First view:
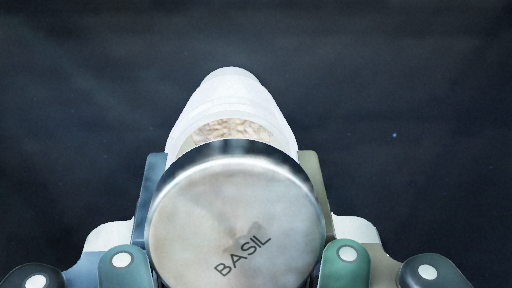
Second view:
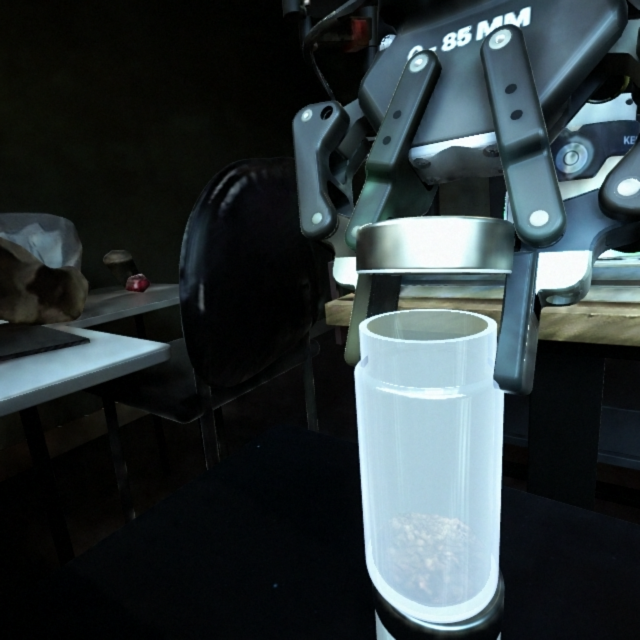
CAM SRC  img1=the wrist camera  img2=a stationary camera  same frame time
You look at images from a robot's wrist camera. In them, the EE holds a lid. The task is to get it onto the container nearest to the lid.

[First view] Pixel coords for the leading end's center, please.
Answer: (234, 213)

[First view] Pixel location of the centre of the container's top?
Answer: (232, 175)

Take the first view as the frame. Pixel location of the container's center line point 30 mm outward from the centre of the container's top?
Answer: (233, 214)

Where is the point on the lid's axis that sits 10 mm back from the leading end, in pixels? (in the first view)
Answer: (235, 234)

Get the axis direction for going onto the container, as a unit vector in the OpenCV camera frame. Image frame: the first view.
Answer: [-0.05, -0.23, 0.97]

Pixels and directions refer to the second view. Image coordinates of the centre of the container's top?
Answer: (425, 323)

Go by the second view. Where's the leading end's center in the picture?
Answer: (430, 274)

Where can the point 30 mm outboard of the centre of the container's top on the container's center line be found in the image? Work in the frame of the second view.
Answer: (423, 216)

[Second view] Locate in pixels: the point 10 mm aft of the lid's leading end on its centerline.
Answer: (431, 239)

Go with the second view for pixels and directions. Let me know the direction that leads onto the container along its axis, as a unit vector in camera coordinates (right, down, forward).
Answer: [0.08, 0.97, 0.22]

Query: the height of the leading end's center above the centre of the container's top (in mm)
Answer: 13.4

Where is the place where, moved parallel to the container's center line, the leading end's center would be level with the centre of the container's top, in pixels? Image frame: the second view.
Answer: (431, 318)

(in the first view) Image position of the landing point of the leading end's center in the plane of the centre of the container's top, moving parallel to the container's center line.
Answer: (234, 196)

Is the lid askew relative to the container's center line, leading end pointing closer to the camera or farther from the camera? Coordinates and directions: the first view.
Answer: closer

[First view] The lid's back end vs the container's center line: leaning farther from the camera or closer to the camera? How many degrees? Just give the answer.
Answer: 9.0° farther

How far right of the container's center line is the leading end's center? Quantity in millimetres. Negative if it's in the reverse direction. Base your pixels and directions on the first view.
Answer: 0.5

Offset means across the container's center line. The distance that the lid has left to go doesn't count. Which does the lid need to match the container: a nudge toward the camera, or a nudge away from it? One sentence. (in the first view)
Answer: It needs a nudge toward the camera.

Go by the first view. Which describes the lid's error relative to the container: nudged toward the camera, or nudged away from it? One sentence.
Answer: It's nudged away from the camera.

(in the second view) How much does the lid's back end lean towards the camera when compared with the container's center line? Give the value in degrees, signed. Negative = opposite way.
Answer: -8.6

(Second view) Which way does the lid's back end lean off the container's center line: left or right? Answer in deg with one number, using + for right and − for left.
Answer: 2.7

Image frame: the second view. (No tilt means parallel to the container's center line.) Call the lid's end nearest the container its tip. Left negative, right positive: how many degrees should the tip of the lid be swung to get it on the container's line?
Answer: 2.7°
